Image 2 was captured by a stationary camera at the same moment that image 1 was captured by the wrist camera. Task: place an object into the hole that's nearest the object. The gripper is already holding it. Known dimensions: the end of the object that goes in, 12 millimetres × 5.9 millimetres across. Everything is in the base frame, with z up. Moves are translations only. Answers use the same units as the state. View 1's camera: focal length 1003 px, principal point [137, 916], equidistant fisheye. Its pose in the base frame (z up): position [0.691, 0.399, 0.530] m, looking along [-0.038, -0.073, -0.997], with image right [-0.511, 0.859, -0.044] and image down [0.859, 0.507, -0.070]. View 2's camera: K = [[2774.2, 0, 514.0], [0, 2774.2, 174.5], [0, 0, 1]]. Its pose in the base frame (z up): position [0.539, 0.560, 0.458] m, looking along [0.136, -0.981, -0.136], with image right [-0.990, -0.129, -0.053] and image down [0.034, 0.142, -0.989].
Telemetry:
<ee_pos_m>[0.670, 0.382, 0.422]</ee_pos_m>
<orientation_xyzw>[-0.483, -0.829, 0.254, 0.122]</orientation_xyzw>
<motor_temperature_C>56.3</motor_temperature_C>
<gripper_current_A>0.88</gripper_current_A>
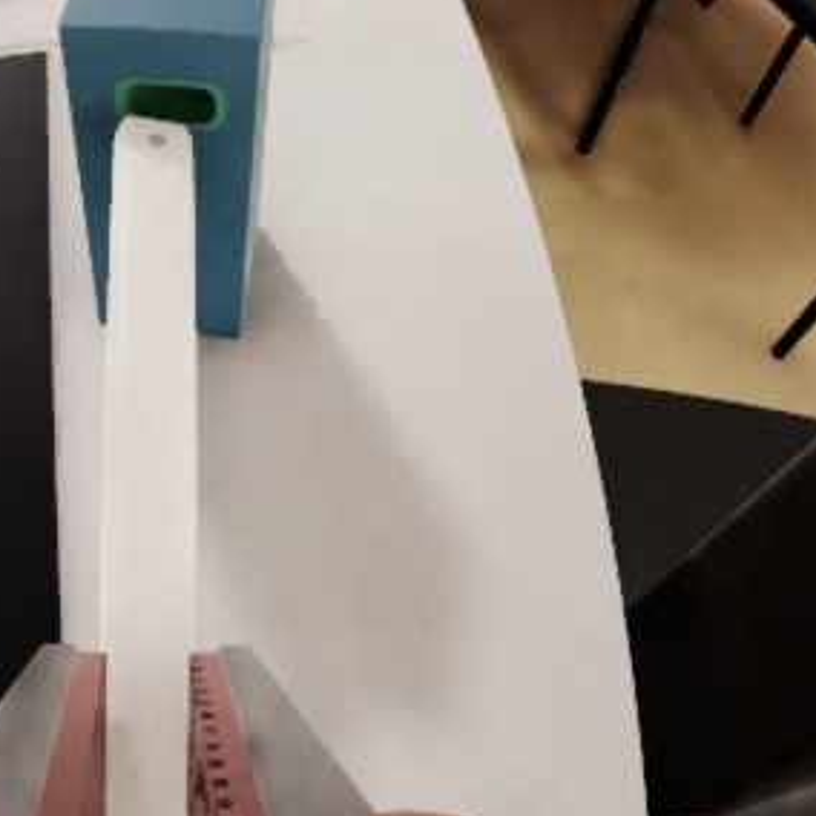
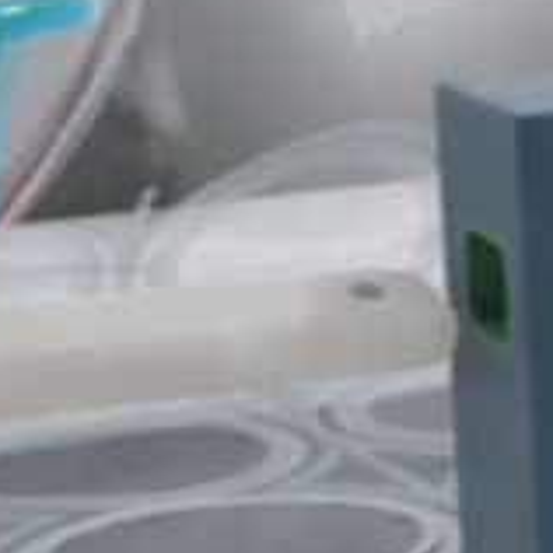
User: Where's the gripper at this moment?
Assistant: [0.670, 0.382, 0.422]
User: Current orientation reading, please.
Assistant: [-0.483, -0.829, 0.254, 0.122]
